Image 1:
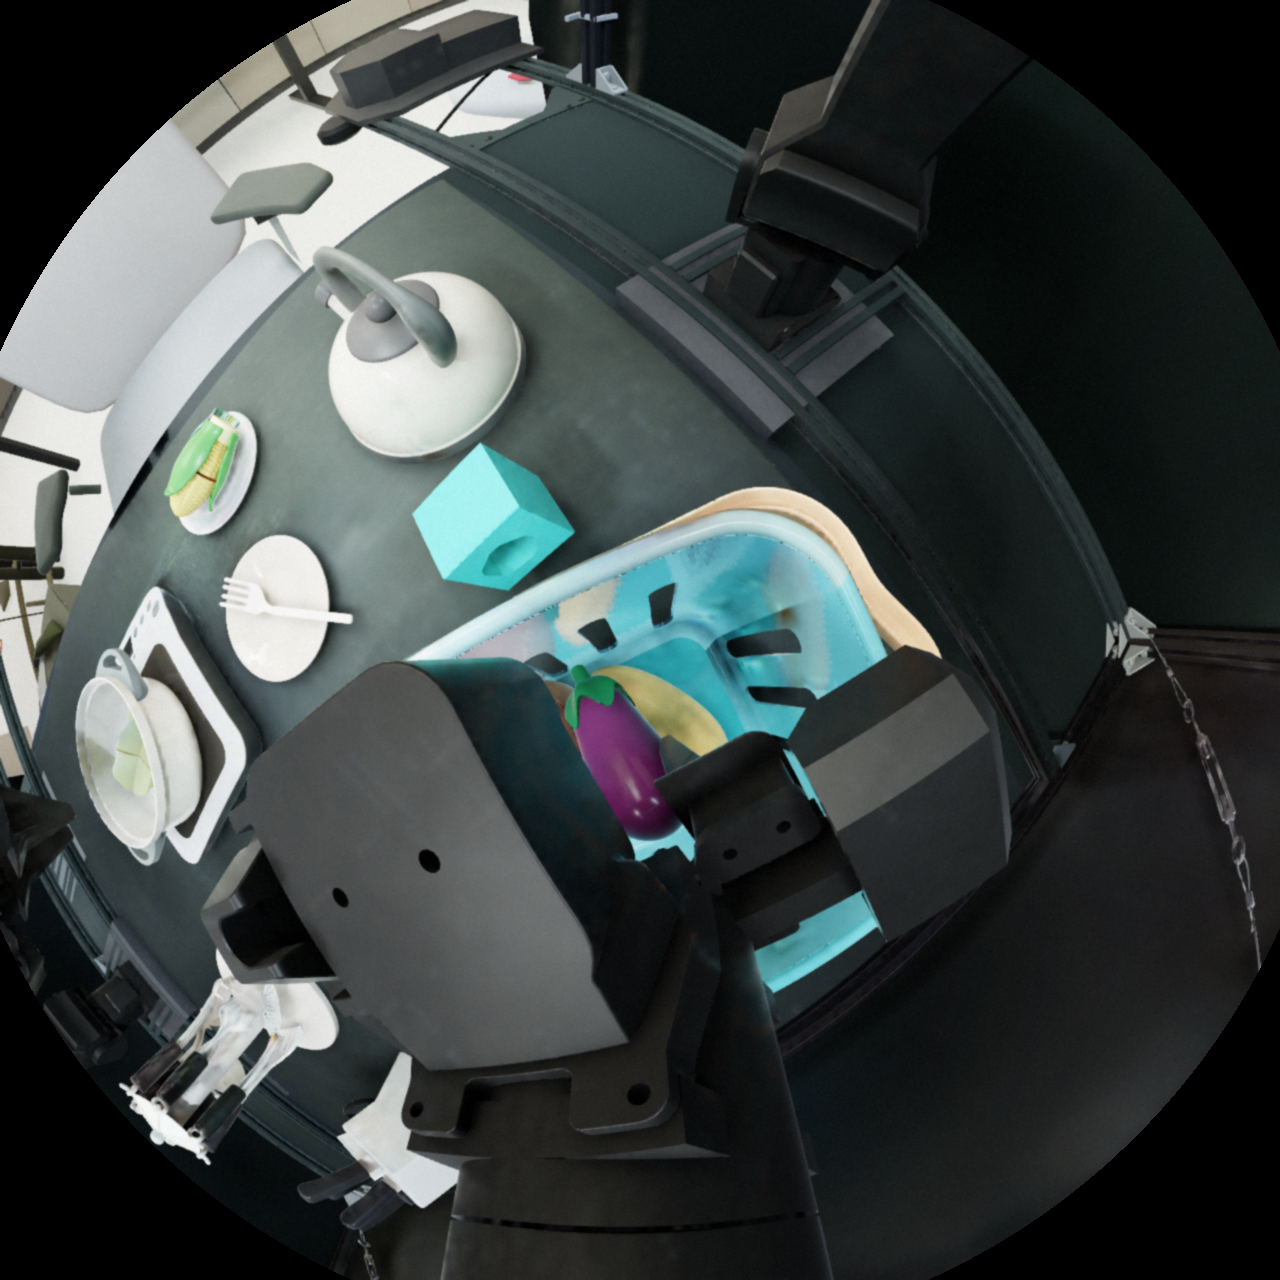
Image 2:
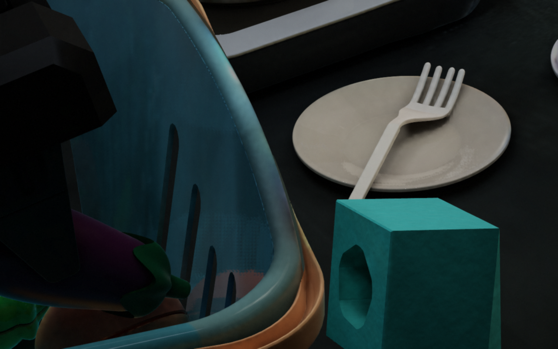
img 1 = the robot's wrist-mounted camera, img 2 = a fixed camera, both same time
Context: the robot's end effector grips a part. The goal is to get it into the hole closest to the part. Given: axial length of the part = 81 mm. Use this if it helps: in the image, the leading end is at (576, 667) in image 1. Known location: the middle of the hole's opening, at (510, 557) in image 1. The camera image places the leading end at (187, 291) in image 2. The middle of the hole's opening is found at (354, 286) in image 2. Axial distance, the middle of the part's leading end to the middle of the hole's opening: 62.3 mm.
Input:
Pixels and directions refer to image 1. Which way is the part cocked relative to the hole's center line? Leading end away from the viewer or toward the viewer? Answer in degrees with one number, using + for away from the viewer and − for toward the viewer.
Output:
+16.8
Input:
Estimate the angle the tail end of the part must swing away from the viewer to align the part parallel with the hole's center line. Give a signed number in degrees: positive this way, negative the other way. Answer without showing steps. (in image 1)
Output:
+16.8
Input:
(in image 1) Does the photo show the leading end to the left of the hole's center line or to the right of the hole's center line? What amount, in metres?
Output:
left, 0.0002 m
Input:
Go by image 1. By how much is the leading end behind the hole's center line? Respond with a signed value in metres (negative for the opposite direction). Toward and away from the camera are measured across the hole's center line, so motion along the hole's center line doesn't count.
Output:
-0.0004
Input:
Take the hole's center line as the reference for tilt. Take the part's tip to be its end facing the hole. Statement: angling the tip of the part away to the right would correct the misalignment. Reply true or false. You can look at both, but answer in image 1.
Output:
false
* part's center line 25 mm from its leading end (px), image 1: (601, 714)
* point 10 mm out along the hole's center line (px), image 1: (520, 573)
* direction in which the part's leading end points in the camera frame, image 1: [-0.47, -0.74, 0.48]
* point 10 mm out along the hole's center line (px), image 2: (328, 287)
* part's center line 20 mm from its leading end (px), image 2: (136, 277)
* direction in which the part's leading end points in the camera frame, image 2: [0.85, 0.26, 0.46]
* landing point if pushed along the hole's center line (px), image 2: (354, 285)
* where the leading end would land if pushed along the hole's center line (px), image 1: (510, 557)
